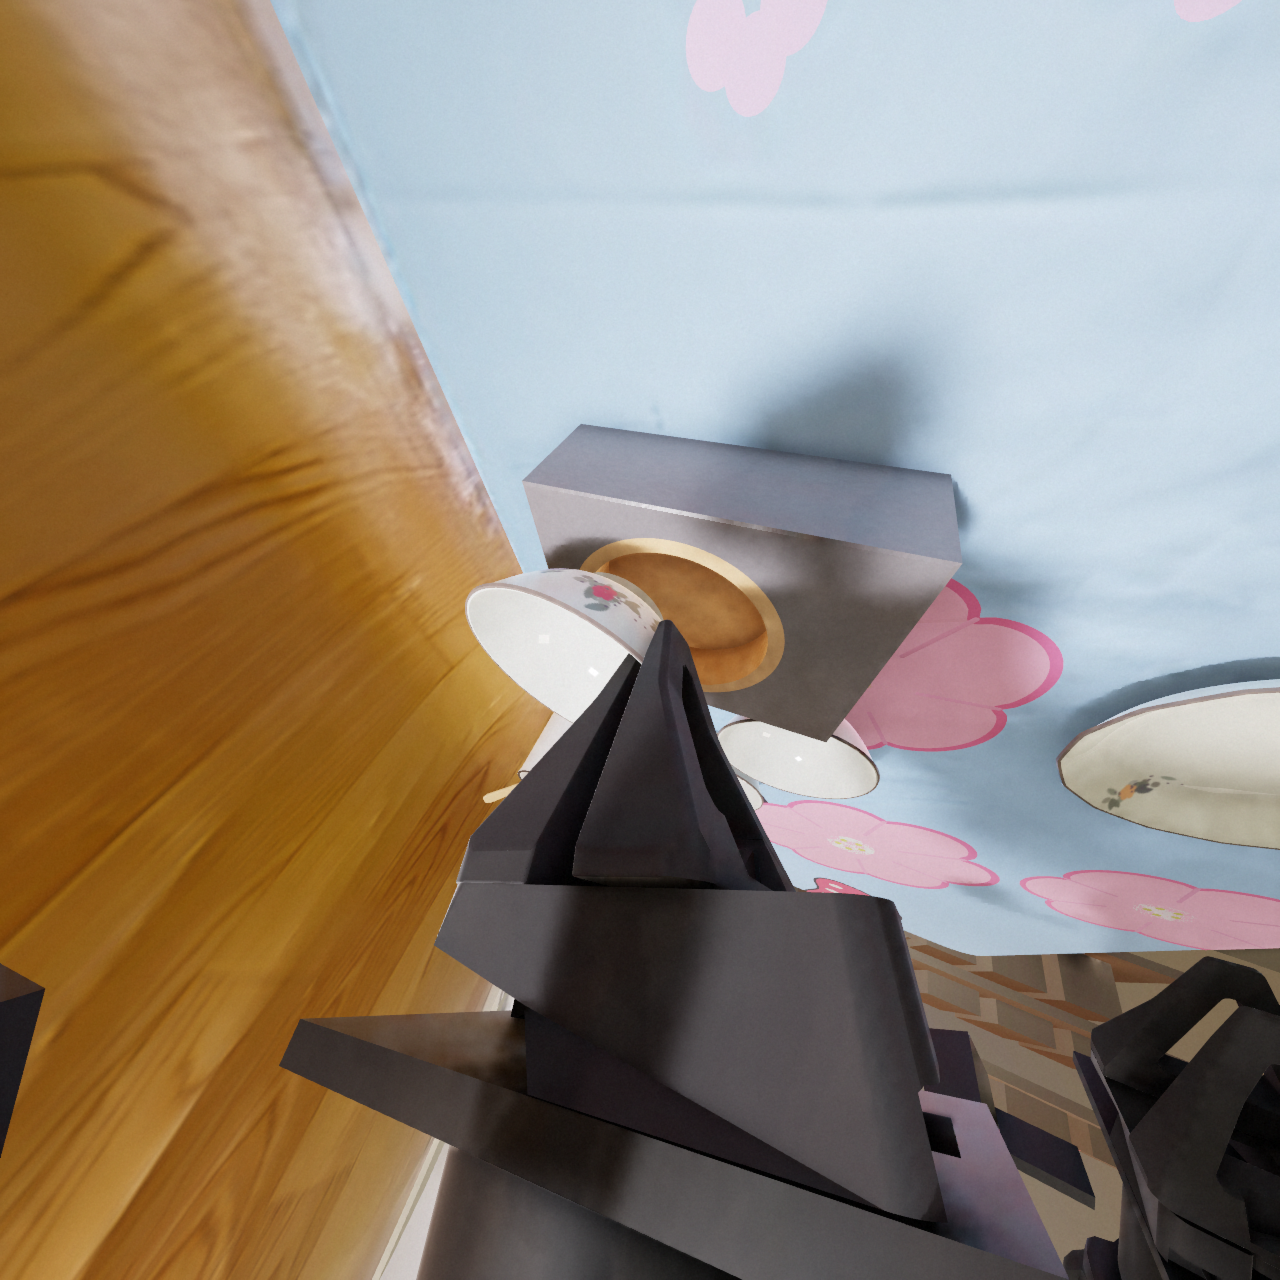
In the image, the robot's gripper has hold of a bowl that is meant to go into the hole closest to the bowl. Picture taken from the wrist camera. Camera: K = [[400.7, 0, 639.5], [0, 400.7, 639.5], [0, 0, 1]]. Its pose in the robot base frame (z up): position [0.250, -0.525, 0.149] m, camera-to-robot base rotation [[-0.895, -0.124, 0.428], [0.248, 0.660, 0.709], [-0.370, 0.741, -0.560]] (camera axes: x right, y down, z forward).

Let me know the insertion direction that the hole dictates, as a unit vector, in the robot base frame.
[0.00, 0.00, -1.00]

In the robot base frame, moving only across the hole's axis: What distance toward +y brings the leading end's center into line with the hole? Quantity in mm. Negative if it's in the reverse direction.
13.8

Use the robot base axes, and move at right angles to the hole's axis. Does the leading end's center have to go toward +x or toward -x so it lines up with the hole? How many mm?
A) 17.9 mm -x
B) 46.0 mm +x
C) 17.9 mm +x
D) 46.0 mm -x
A

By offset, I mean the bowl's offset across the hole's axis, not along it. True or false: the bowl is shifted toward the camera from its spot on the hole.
True

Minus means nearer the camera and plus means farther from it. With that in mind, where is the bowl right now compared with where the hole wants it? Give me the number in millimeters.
-2.3 mm

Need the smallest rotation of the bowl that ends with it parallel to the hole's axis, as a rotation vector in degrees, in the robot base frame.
[0, -6, 0]

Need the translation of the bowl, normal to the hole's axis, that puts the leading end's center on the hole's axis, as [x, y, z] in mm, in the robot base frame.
[-17.9, 13.8, 0.0]

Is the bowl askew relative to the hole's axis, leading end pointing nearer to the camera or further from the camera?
nearer

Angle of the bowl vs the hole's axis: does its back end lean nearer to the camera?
no

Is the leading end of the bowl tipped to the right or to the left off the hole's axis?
right

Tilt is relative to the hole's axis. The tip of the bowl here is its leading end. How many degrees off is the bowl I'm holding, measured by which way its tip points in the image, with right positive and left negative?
5°
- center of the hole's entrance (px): [671, 628]
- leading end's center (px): [620, 610]
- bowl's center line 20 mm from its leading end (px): [595, 646]
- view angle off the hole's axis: 52°
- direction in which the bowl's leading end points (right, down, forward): [0.46, -0.73, 0.51]
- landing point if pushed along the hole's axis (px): [625, 601]
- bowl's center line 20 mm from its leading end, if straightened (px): [599, 647]
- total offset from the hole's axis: 22.6 mm
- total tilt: 6°
